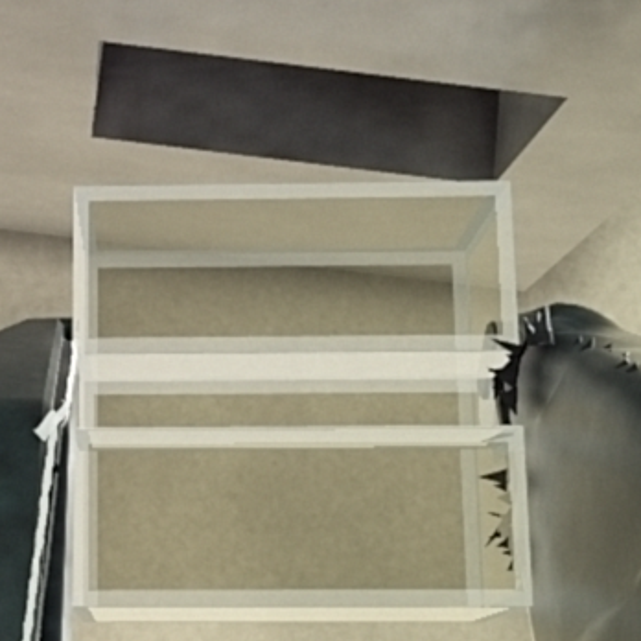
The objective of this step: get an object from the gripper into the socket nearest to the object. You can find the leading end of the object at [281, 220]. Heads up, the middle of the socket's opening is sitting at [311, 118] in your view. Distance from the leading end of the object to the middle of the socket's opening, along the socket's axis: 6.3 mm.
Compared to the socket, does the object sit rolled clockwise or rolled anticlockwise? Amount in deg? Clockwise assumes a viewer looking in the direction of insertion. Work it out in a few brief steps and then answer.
Across its leading end, its midline runs from [79, 223] to [486, 218]
Matched to the socket, that would run from [79, 218] to [482, 223]
So it's rolled about 4° anticlockwise
Answer: 4° anticlockwise
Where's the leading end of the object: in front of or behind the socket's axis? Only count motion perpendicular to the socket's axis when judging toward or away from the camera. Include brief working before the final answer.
Leading end at [281, 220], socket at [311, 118]
Gap along the axis ≈ 6.3 mm
Pushed straight in, it lands at [289, 137]
Its miss has a component of 20.5 px away from the viewer
Scale that way ≈ 5.57 px/mm
Offset = 20.5 / 5.57 = 3.7 mm
Answer: Behind
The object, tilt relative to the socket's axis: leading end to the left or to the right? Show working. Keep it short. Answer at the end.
Leading end at [281, 220]
20 mm back along its center line: [287, 499]
If it were straight, that would be at [255, 497]
The difference has a component of 32.9 px to the right
At about 14.67 px/mm, that's 32.9 / 14.67 = 2.2 mm
Its rear end leans asin(2.2 / 20) = 6° that way, so its leading end points to the left
Answer: Left
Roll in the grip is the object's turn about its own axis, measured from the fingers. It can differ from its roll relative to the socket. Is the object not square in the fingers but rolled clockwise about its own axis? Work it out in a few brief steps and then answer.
Across its leading end, its midline runs from [79, 223] to [486, 218]
Square in the fingers, that would run from [79, 219] to [483, 222]
So it's rolled about 3° anticlockwise
Answer: No
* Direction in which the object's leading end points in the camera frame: [0.00, -0.98, 0.19]
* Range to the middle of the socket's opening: 10.8 cm
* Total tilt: 6°
